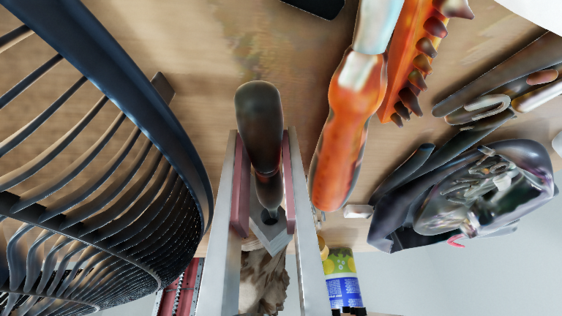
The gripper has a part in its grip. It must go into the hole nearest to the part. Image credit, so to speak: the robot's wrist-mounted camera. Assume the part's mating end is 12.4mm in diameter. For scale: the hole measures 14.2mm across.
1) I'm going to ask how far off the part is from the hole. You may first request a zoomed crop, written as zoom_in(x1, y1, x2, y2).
zoom_in(220, 150, 320, 250)
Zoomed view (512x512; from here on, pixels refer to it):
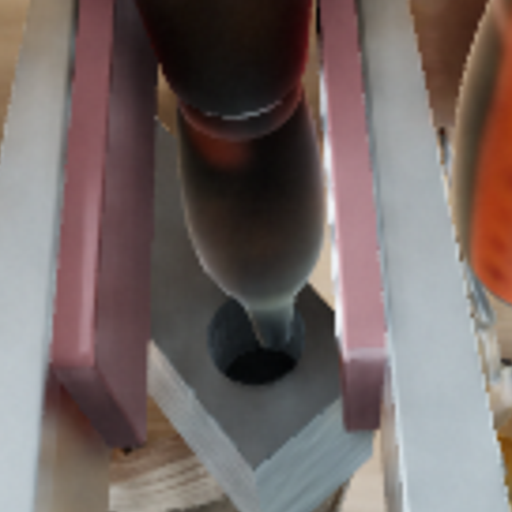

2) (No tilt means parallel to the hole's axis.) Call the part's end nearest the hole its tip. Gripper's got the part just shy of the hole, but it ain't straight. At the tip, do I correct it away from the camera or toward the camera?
Away

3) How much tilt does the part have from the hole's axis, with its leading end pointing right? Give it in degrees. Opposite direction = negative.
1

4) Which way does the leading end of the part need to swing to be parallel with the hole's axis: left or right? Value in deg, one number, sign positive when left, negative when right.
1
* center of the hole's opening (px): (256, 336)
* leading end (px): (274, 337)
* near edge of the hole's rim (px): (262, 385)
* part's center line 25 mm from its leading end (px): (262, 249)
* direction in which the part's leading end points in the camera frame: [0.03, 0.66, 0.75]
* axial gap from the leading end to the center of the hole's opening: 0.1 mm
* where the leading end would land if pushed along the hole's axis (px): (274, 338)
